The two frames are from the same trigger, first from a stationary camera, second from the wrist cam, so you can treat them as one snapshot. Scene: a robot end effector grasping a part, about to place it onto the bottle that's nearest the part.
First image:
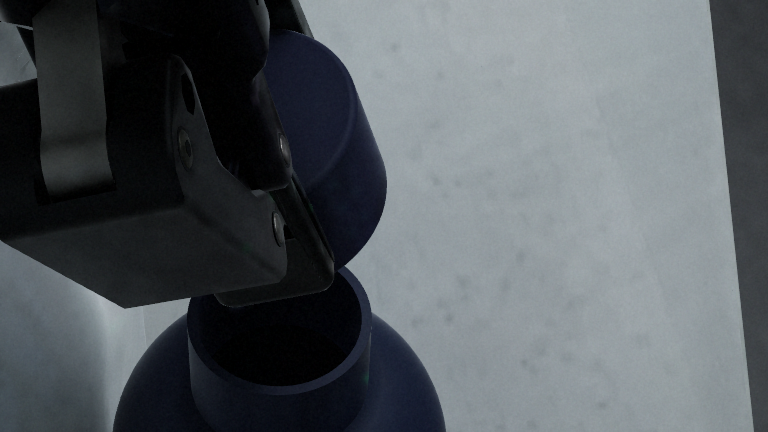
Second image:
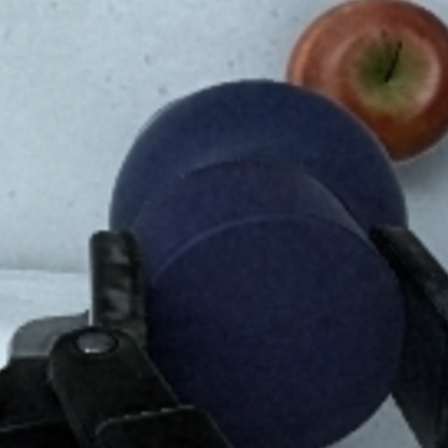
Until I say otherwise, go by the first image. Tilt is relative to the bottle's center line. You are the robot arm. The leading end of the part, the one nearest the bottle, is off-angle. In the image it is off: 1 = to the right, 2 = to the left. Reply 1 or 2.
1

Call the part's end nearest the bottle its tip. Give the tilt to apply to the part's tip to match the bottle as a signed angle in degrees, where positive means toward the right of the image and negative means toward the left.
-14°

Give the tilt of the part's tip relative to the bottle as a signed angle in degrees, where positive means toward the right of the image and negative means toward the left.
+14°

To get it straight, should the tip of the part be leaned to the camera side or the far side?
Lean it 5° to the camera side.

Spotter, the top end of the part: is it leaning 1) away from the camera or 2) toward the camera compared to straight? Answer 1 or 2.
2

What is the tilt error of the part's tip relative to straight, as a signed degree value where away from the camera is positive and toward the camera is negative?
+5°

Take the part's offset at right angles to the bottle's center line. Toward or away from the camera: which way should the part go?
Toward the camera

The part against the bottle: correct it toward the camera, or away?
toward the camera
